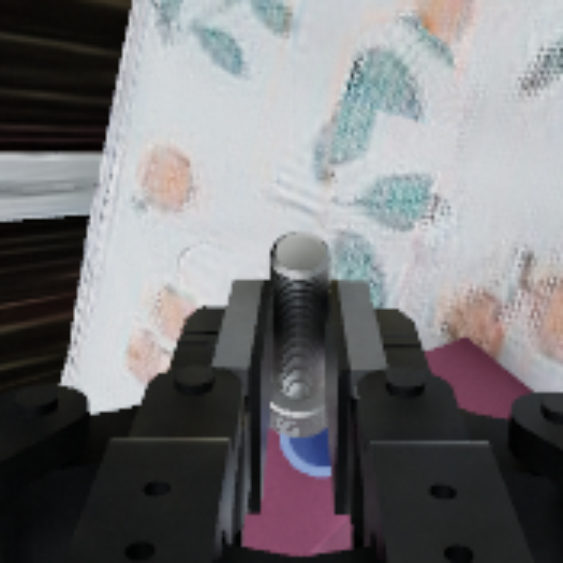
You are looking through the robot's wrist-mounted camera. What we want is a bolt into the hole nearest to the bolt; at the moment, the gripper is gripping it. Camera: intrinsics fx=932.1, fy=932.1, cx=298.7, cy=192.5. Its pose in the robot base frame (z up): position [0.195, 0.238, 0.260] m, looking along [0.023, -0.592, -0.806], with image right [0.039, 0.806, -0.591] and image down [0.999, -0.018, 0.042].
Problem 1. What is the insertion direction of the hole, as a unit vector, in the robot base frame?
[0.50, -0.16, -0.85]

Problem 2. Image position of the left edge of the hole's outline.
[287, 429]

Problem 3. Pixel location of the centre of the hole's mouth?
[325, 425]

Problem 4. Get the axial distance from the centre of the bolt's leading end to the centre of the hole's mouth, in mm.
16

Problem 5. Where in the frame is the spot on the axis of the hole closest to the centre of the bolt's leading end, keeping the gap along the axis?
[296, 402]

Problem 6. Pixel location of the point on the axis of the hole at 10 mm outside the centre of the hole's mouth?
[307, 411]

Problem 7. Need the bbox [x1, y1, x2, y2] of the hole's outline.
[287, 384, 364, 466]

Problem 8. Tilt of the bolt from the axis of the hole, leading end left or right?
left

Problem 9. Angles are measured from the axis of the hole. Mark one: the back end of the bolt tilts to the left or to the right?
right

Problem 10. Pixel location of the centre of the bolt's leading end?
[298, 402]

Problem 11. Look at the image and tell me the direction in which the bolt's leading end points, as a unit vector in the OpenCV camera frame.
[0.00, 0.65, 0.76]

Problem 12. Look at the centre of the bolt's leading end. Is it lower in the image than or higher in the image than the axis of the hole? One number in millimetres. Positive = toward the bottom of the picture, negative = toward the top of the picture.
0

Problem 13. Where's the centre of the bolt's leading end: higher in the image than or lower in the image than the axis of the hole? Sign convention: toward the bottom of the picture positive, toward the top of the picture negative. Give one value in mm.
0

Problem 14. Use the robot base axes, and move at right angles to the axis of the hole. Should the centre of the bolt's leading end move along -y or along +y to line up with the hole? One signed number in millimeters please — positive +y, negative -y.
-1

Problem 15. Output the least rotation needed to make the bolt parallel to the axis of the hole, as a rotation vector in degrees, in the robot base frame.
[18, 16, 7]

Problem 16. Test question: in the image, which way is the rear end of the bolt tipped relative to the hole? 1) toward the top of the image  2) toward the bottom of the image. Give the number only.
1

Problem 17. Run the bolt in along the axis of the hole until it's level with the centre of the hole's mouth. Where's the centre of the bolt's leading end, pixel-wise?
[328, 424]
